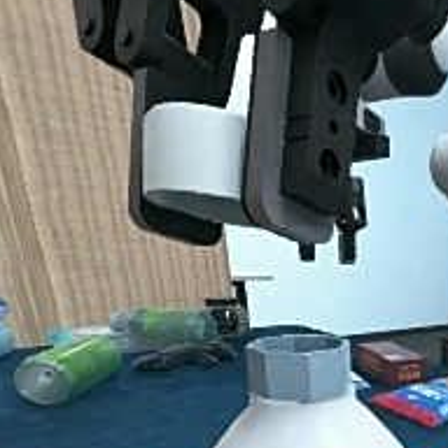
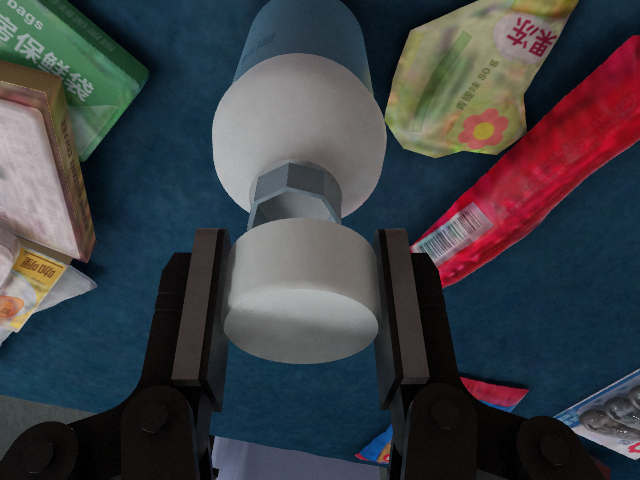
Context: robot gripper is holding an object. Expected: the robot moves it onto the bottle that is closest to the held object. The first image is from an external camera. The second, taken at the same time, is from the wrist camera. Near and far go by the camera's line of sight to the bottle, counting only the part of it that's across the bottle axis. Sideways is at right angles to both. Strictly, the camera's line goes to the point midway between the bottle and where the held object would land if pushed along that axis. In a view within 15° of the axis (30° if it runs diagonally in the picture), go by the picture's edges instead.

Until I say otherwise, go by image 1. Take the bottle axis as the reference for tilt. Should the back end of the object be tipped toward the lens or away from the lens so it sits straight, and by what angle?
Toward the lens, 8°
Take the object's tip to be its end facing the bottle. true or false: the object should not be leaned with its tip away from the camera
false
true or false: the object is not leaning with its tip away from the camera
true
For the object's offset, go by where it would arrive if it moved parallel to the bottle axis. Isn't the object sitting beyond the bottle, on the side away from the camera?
No
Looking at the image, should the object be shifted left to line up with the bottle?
No
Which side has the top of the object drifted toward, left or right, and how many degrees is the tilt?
Right, 7°
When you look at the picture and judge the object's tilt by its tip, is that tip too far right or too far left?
The tip is too far left.
